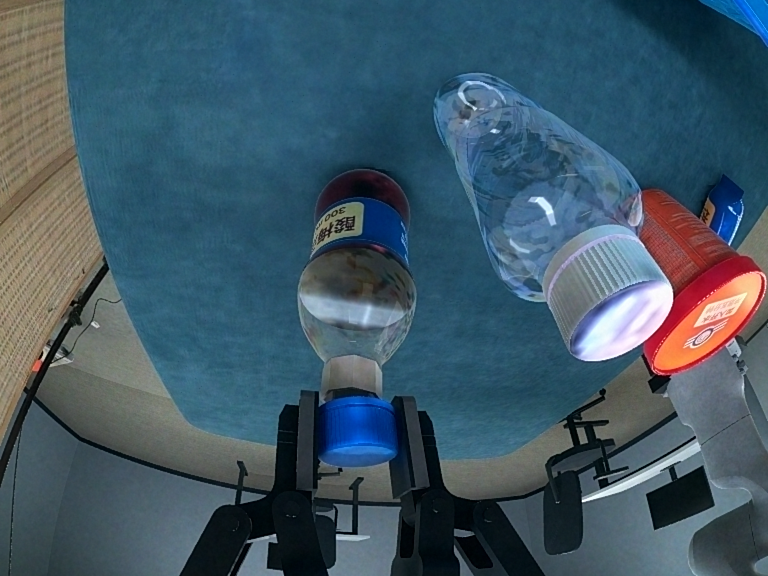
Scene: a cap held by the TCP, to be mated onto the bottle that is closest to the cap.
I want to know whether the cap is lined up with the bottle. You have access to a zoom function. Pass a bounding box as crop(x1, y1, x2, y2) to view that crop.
crop(300, 340, 420, 460)
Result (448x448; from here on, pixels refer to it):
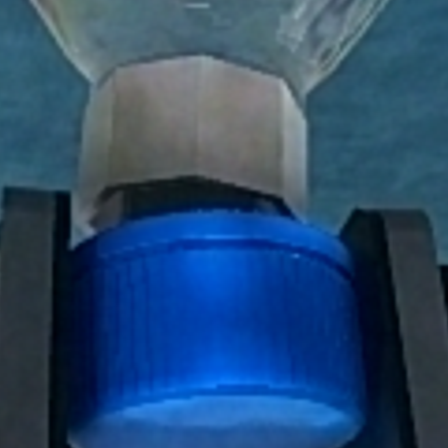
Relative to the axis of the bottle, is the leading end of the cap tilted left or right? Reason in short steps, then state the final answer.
Leading end at (204, 276)
10 mm back along its center line: (210, 365)
If it were straight, that would be at (201, 366)
The difference has a component of 9.2 px right
At about 10.11 px/mm, that's 9.2 / 10.11 = 0.9 mm
Its rear end leans asin(0.9 / 10) = 5° that way, so its leading end points left
So: Left
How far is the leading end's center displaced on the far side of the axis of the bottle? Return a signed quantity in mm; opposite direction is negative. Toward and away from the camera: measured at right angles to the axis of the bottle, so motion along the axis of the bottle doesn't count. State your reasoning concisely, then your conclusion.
Leading end at (204, 276), bottle at (190, 230)
Gap along the axis ≈ 7.0 mm
Pushed straight on, it lands at (206, 217)
Its miss has a component of 13.5 px to the near side
Scale that way ≈ 4.1 px/mm
Offset = 13.5 / 4.1 = 3.3 mm
So: -3.3
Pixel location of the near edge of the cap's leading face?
(208, 208)
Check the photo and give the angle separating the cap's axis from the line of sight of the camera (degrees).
65 degrees
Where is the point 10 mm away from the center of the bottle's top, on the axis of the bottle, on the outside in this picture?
(186, 314)
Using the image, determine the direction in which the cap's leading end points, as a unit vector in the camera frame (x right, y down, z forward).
[-0.10, -0.70, 0.71]
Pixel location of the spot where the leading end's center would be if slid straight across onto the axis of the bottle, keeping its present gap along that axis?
(187, 288)
